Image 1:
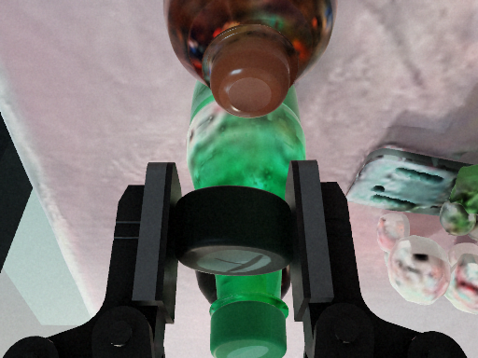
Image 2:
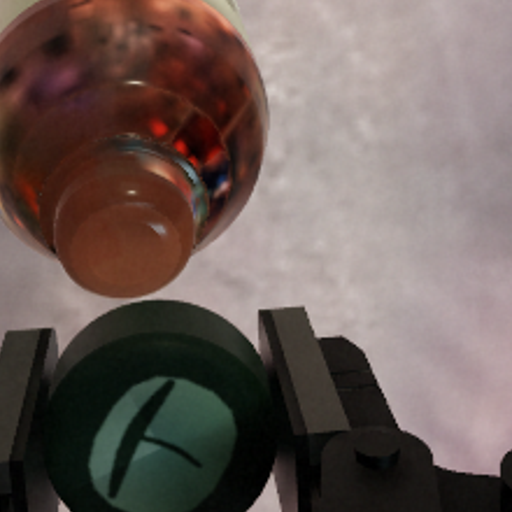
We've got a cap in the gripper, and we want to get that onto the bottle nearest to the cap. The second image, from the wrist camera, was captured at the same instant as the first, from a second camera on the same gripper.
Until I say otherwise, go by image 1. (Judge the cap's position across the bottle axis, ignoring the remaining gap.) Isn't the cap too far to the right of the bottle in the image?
No

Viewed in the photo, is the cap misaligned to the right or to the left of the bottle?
Left

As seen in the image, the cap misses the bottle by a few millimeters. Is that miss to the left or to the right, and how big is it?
To the left, 4.8 mm

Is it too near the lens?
No

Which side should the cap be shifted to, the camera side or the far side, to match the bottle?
The camera side, 4.3 mm.

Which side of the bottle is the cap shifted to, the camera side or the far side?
The far side, 4.3 mm.

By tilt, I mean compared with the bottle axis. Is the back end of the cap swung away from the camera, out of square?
Yes

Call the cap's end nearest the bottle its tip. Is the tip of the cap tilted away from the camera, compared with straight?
No
